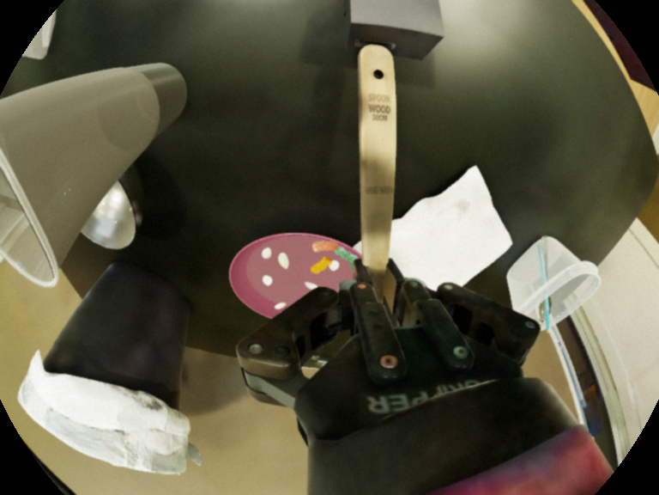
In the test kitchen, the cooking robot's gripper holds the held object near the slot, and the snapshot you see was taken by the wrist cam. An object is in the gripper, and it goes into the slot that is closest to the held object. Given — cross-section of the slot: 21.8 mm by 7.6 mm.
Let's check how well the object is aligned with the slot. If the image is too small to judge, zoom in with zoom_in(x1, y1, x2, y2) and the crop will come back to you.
zoom_in(290, 10, 440, 160)
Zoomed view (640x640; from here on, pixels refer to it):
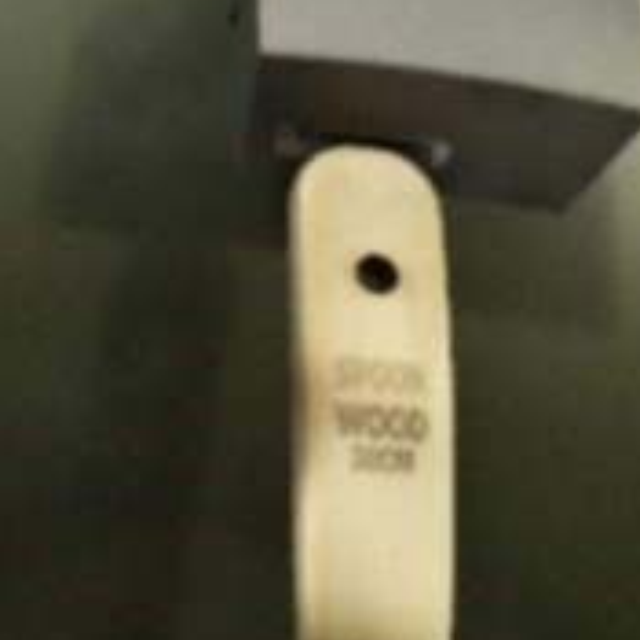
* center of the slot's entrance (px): (362, 147)
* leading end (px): (361, 154)
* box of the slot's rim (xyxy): [281, 128, 445, 168]
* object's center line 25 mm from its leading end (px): (369, 311)
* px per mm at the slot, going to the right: 7.2
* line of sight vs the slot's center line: 59.6°
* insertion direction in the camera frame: [0.01, -0.96, -0.28]
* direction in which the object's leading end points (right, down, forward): [-0.02, -0.94, -0.34]
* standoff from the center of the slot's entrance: 1.2 mm
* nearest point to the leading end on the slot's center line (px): (362, 154)
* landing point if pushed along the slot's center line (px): (360, 147)
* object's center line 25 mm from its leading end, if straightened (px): (366, 307)

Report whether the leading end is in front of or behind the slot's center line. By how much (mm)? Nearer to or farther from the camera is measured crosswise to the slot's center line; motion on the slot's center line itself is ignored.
0.1 mm in front

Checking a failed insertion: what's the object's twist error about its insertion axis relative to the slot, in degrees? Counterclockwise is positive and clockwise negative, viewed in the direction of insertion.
-8.1°

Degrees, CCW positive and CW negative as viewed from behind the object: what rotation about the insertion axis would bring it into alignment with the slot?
8.1°

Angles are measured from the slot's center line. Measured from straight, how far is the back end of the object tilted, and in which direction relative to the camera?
4.1°, away from the camera

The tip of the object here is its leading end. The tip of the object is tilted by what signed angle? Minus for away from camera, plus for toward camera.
+4.1°
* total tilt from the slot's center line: 4.2°
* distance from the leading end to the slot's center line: 0.2 mm
